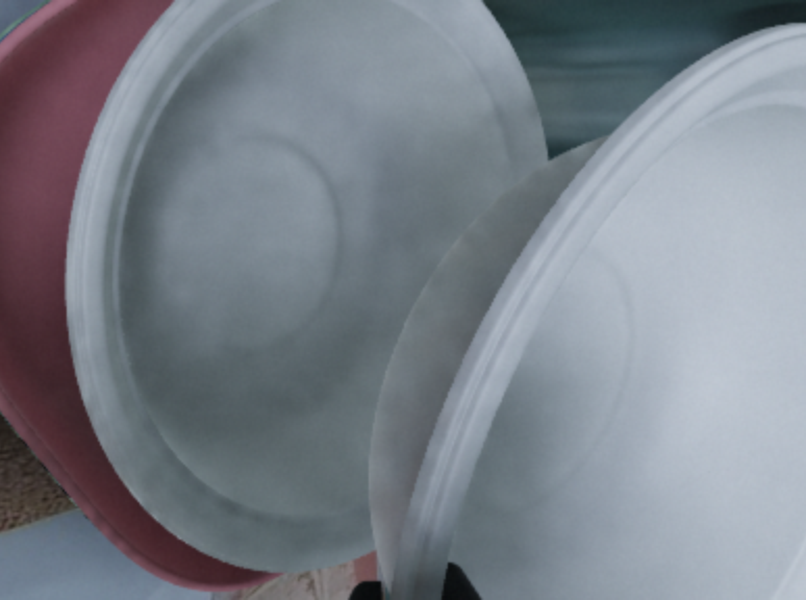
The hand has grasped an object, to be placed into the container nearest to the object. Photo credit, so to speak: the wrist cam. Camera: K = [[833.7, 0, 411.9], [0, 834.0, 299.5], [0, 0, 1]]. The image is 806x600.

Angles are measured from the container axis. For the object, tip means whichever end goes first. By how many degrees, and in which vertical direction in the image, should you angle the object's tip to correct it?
8.8° down
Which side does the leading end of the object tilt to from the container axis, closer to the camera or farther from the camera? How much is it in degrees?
5.1 degrees farther
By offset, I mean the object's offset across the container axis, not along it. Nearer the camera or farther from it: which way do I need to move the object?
Nearer the camera.
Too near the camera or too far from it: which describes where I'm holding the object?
Too far from it.
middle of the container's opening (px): [380, 267]
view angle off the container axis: 45.8 degrees
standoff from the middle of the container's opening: 40 mm
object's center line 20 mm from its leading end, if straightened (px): [630, 404]
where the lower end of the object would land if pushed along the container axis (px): [393, 341]
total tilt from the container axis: 10.2 degrees
